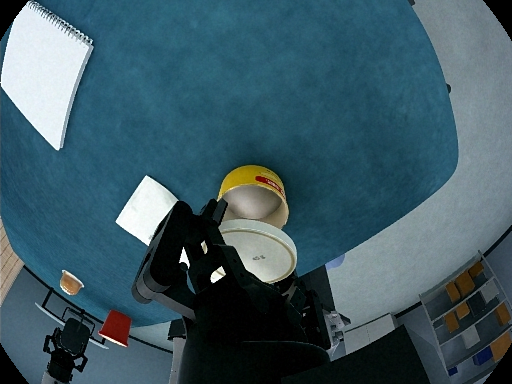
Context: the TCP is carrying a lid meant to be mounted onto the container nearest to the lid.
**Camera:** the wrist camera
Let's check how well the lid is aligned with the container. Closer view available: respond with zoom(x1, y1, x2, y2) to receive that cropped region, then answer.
zoom(150, 120, 320, 290)
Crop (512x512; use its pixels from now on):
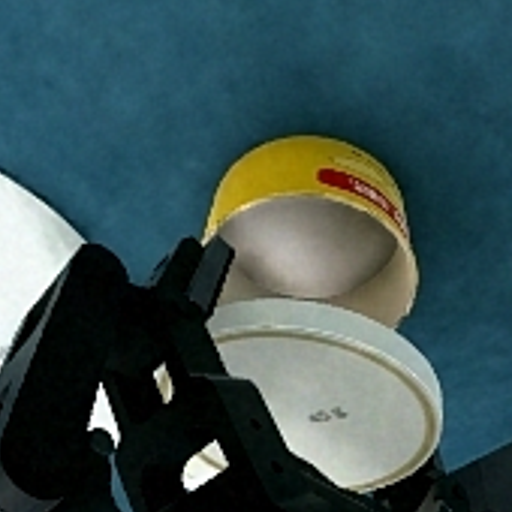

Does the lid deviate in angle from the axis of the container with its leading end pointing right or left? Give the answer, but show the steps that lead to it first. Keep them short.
Leading end at (298, 400)
10 mm back along its center line: (293, 430)
If it were straight, that would be at (297, 430)
The difference has a component of 3.8 px left
At about 3.91 px/mm, that's 3.8 / 3.91 = 1.0 mm
Its tail end leans asin(1.0 / 10) = 6° that way, so its leading end points right
So: right

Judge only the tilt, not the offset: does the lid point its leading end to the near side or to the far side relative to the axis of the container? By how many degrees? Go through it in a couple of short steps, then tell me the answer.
If it were straight, the lid would be seen about 52° from end-on
It's seen about 54° from end-on
Its tail end leans 54 - 52 = 2° to the far side, so its leading end points to the near side
So: near side, 2°

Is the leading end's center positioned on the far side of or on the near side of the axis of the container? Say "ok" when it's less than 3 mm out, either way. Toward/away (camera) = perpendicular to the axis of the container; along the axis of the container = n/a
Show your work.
Leading end at (298, 400), container at (304, 287)
Gap along the axis ≈ 44.6 mm
Pushed straight on, it lands at (304, 290)
Its miss has a component of 3.3 px to the far side
Scale that way ≈ 2.35 px/mm
Offset = 3.3 / 2.35 = 1.4 mm
So: ok

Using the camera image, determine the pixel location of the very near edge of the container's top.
(310, 191)

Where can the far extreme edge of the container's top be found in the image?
(301, 363)

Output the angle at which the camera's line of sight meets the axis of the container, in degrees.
41°

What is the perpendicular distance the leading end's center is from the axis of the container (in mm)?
1.4 mm
